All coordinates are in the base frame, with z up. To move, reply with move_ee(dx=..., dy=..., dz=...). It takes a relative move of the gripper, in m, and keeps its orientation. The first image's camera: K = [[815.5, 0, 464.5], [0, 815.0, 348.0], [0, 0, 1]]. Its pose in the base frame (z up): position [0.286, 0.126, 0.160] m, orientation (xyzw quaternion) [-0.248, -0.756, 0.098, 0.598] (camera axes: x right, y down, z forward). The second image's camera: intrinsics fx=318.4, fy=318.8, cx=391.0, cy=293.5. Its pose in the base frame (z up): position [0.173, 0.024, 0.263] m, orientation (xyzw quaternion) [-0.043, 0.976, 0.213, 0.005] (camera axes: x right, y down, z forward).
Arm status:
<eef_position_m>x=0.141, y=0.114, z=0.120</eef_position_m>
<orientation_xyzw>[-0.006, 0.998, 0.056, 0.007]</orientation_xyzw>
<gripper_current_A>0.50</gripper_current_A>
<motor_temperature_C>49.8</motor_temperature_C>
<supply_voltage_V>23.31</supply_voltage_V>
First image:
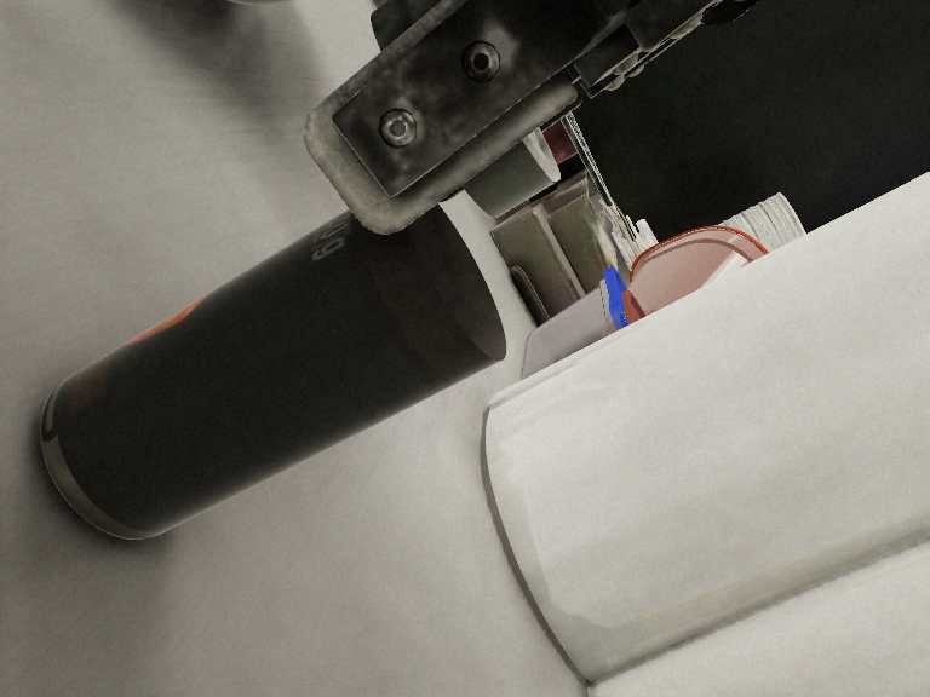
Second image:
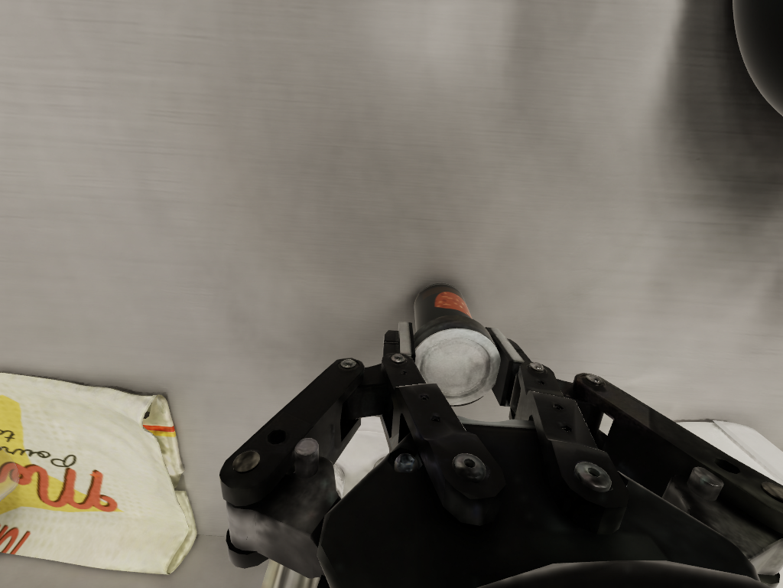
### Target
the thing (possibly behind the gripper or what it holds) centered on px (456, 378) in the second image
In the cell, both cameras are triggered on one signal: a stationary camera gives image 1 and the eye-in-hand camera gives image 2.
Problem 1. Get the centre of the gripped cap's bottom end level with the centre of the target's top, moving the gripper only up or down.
move_ee(dx=0.000, dy=0.000, dz=-0.013)
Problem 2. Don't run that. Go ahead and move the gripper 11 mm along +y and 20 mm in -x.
move_ee(dx=-0.020, dy=0.011, dz=0.000)
